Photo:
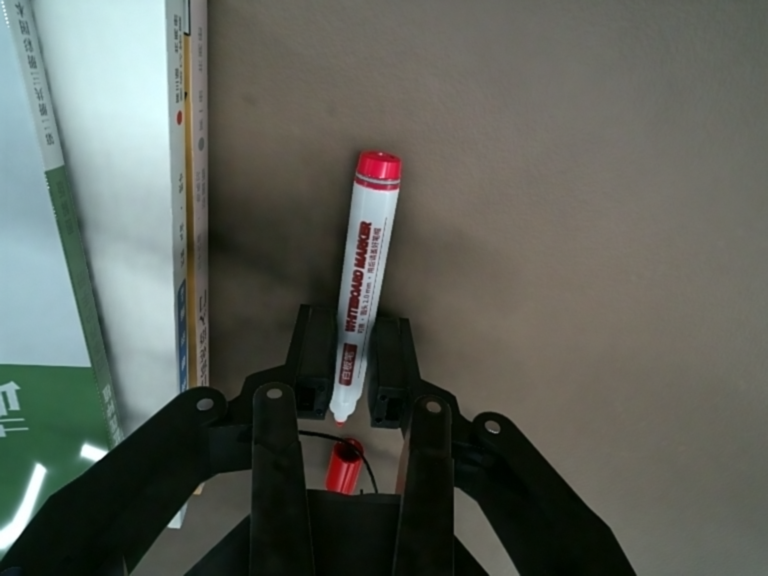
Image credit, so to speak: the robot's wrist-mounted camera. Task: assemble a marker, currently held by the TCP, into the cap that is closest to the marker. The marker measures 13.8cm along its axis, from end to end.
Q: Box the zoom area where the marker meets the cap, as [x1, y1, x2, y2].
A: [290, 380, 390, 480]
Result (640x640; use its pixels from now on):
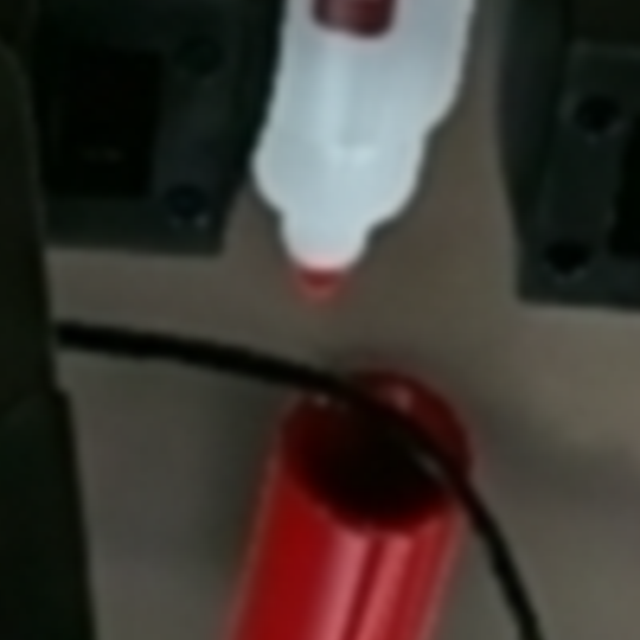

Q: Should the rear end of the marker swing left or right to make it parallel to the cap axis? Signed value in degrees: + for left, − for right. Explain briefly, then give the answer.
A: Leading end at [316, 288]
20 mm back along its center line: [343, 110]
If it were straight, that would be at [359, 107]
The difference has a component of 14.5 px left
At about 12.86 px/mm, that's 14.5 / 12.86 = 1.1 mm
Its rear end leans asin(1.1 / 20) = 3° that way, so its leading end points right
Answer: -3

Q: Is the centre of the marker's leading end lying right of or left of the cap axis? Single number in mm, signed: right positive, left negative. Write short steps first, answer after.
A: Leading end at [316, 288], cap at [377, 448]
Gap along the axis ≈ 14.9 mm
Pushed straight in, it lands at [286, 412]
Its miss has a component of 97.5 px left
Scale that way ≈ 11.91 px/mm
Offset = 97.5 / 11.91 = 8.2 mm
Answer: -8.2

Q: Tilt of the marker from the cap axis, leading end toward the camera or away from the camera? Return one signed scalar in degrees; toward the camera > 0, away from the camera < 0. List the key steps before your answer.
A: If it were straight, the marker would be seen about 43° from end-on
It's seen about 41° from end-on
Its rear end leans 43 - 41 = 2° toward the camera, so its leading end points away from the camera
Answer: -2
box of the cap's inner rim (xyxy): [296, 380, 458, 519]
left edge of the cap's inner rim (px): [297, 428]
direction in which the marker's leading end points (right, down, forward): [-0.16, 0.86, 0.49]
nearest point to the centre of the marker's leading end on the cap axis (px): [411, 324]
